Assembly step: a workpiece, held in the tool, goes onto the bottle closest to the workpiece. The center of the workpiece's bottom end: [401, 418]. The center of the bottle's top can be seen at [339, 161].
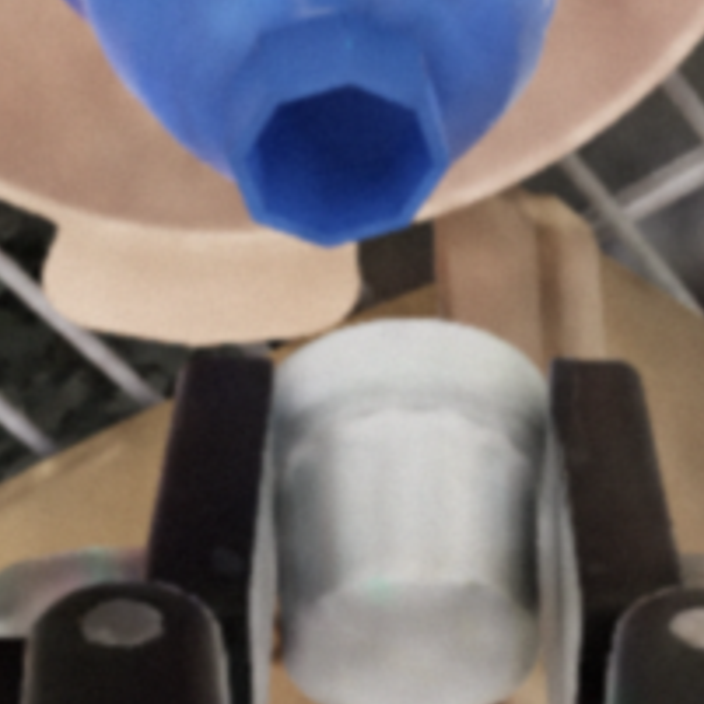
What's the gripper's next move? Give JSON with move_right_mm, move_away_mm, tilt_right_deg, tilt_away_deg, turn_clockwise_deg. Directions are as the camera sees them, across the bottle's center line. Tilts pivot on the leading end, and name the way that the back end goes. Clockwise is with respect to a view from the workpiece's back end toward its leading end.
{"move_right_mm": -2.2, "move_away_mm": -4.6, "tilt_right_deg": 4, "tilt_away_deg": -5, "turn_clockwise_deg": 0}
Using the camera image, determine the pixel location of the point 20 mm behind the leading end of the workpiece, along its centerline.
[410, 622]
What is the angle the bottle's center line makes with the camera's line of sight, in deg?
39 degrees
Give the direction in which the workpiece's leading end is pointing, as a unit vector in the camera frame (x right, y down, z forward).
[-0.04, -0.78, 0.63]
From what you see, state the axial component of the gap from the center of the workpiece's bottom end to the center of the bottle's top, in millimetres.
28 mm
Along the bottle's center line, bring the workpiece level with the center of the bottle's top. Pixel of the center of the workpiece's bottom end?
[370, 198]
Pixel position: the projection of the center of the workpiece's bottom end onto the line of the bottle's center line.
[369, 381]
